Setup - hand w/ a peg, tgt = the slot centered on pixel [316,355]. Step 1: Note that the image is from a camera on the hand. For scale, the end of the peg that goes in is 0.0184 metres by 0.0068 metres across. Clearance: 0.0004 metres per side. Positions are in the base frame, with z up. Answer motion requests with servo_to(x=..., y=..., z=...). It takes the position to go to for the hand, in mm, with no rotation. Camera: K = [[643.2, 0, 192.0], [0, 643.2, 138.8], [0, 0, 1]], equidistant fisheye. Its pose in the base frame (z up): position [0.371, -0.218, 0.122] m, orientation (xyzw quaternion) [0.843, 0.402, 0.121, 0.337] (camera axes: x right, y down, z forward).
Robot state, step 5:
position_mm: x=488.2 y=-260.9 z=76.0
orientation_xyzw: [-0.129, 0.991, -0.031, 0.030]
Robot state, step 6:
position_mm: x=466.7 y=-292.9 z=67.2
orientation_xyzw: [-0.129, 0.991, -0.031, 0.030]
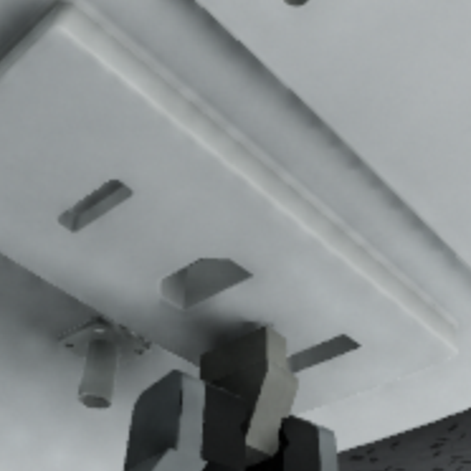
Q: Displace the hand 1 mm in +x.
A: servo_to(x=467.7, y=-292.9, z=67.2)
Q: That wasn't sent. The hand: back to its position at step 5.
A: servo_to(x=488.2, y=-260.9, z=76.0)
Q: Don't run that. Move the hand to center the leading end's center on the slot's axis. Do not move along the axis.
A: servo_to(x=482.6, y=-284.1, z=67.2)
